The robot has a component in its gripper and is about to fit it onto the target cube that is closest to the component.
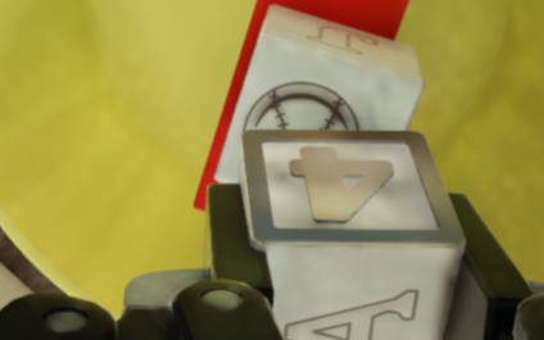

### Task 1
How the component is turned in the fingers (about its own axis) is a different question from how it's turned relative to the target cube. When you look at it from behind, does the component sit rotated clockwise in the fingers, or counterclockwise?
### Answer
counterclockwise

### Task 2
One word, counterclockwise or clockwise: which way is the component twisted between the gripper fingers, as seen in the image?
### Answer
counterclockwise

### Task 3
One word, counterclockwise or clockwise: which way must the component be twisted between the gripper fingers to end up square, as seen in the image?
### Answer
clockwise

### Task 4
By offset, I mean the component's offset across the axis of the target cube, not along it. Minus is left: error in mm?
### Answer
2.3 mm

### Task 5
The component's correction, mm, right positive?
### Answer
-2.3 mm

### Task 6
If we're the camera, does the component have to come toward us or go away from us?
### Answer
toward us

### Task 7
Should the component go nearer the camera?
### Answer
Yes

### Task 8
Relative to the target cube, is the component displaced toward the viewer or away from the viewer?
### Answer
Away from the viewer

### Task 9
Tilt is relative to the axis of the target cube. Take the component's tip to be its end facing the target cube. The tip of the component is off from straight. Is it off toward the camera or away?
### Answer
toward

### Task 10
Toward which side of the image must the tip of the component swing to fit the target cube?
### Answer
Right

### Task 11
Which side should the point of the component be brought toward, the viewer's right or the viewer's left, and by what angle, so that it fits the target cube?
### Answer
The viewer's right, 9°

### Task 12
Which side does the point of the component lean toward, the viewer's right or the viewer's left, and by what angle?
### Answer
The viewer's left, 9°

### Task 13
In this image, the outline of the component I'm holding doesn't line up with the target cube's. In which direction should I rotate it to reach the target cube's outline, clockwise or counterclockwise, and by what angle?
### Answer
Clockwise, 14°.

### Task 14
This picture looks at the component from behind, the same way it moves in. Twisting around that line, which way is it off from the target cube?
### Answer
Counterclockwise.
